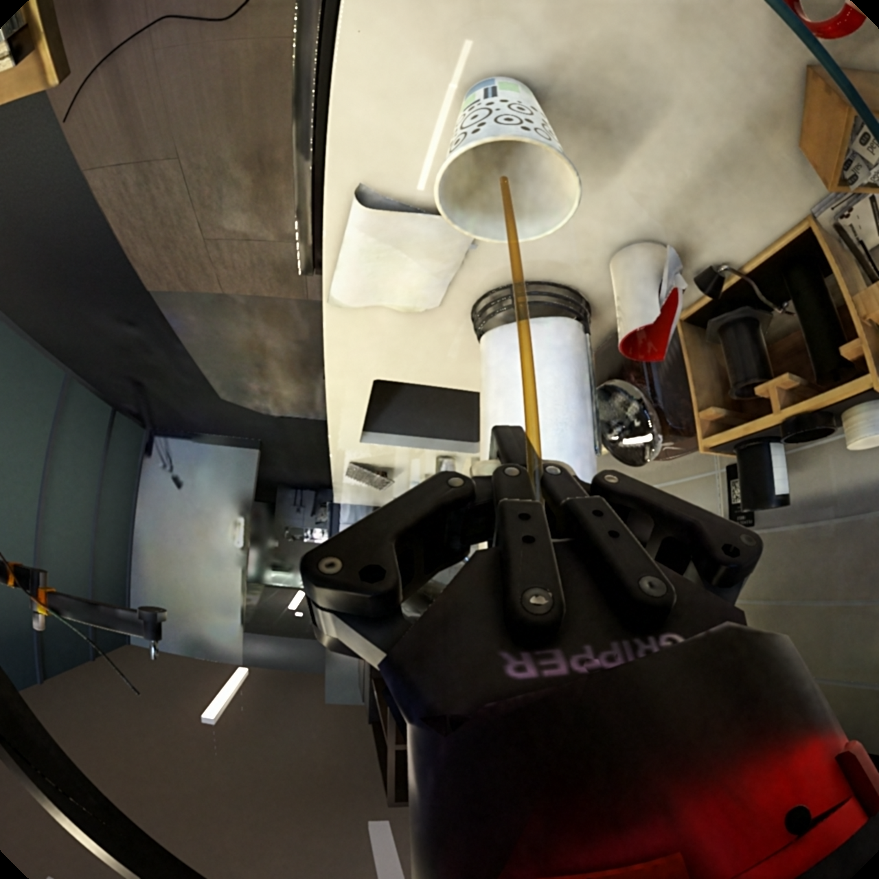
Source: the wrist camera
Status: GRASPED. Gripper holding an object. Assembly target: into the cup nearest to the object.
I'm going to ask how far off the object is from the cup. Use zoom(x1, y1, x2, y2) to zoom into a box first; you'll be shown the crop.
zoom(280, 0, 650, 370)
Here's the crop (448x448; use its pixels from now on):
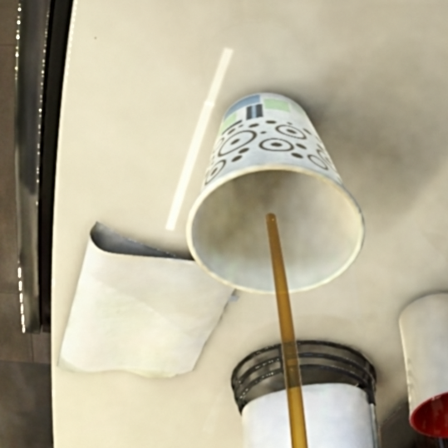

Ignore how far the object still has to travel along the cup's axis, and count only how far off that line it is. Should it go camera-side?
No.

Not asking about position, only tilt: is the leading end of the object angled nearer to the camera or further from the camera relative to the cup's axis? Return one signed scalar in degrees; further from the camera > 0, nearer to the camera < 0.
4.3

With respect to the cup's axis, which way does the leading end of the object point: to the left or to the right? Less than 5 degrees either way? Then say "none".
none

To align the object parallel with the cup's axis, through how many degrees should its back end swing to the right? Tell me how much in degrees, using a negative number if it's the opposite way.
-2.2

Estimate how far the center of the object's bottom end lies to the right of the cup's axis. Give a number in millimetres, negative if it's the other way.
-1.9

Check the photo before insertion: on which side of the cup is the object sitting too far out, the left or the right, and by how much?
The left, 1.9 mm

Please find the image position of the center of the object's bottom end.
(270, 216)

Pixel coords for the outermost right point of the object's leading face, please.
(276, 216)

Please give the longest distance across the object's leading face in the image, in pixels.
11

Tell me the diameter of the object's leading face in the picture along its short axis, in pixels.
9

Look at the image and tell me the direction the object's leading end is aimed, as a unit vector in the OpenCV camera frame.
[0.01, -0.94, 0.34]

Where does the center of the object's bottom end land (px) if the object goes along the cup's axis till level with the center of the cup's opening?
(267, 184)
